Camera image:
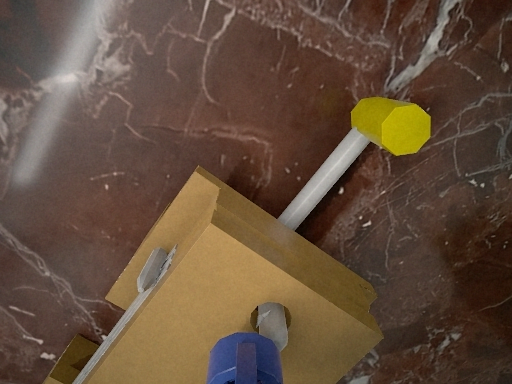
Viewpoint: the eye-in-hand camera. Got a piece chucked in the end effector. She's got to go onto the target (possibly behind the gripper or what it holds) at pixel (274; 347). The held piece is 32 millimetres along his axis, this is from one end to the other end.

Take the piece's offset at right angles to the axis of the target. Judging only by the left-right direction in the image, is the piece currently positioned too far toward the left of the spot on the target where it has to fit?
Yes
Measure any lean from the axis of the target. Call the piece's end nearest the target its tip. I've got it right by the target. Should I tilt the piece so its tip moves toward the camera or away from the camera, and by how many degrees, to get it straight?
Tip away from the camera, 5°
